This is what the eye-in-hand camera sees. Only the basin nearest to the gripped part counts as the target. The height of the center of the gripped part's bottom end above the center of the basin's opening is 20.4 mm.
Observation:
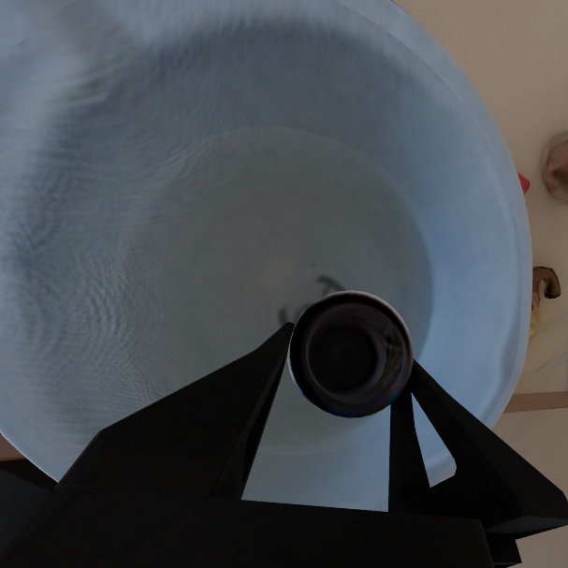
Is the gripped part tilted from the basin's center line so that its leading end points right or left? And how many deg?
right, 1 degree
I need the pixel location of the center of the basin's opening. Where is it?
[329, 329]
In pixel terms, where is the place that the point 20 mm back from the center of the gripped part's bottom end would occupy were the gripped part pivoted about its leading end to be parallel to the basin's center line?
[358, 369]
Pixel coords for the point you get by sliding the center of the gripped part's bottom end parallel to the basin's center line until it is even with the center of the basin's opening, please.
[336, 347]
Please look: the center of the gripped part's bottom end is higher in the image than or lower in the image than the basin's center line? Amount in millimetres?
lower, 10.3 mm
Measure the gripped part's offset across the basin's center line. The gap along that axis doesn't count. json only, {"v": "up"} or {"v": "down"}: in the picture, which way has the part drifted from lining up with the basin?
{"v": "down"}
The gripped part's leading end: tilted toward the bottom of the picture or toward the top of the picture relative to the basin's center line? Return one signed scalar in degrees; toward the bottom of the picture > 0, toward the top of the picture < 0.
19
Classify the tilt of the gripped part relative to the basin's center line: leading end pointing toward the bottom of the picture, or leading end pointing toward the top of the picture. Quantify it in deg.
down, 19 degrees
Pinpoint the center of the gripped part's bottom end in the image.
[345, 356]
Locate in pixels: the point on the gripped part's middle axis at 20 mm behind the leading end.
[356, 353]
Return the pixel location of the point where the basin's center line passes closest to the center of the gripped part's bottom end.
[338, 336]
